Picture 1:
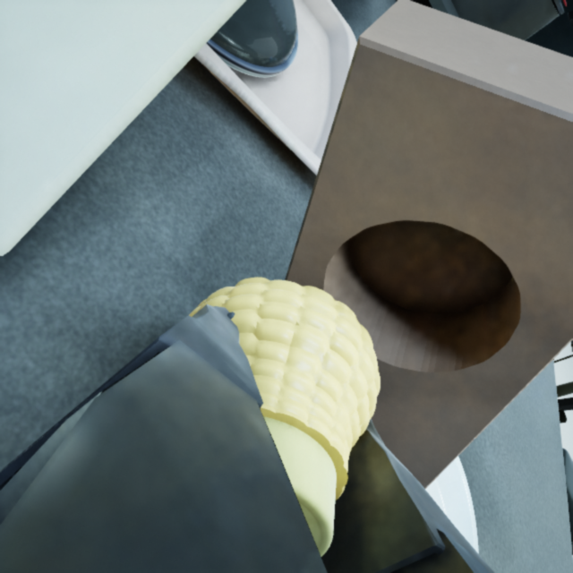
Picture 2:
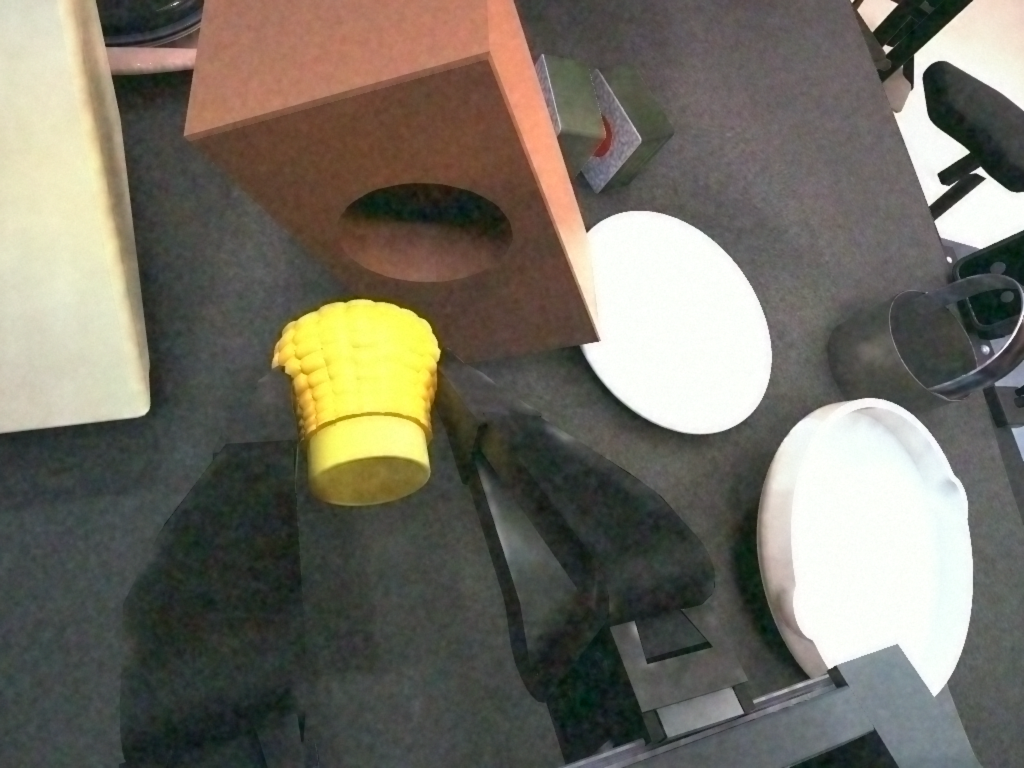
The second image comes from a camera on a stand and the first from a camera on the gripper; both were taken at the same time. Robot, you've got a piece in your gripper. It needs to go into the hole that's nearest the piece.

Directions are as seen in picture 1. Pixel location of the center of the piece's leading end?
(278, 354)

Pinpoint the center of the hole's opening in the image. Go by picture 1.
(415, 304)

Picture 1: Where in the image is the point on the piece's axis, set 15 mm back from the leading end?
(266, 412)

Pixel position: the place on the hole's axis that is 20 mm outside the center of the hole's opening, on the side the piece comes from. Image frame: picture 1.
(397, 371)

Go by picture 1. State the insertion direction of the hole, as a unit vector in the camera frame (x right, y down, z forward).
[0.35, -0.59, 0.72]

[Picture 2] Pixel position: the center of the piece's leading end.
(357, 348)

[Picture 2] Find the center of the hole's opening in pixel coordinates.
(426, 238)

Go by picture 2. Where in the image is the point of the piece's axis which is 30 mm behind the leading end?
(368, 457)

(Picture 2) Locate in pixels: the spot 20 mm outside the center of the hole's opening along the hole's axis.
(426, 314)

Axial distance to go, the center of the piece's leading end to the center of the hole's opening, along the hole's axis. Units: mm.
21.0 mm

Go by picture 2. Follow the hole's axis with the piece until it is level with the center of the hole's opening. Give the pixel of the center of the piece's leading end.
(360, 273)

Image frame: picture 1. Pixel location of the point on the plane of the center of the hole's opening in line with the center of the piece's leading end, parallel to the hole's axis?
(311, 291)

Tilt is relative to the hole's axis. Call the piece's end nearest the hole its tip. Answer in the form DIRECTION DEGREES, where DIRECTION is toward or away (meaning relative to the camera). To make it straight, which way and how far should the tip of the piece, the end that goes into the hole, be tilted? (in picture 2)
toward 12

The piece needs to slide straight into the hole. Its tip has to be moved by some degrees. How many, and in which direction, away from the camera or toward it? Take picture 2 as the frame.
12 degrees, toward the camera.

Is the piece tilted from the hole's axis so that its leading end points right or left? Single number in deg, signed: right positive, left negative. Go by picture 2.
-7

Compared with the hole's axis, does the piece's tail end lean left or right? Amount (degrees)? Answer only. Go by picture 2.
Right, 7°

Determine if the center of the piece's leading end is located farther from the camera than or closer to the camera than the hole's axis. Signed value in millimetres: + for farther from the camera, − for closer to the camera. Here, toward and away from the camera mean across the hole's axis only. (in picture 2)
17.5

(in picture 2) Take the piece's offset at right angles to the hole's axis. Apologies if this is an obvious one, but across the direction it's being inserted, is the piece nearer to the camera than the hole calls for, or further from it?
further
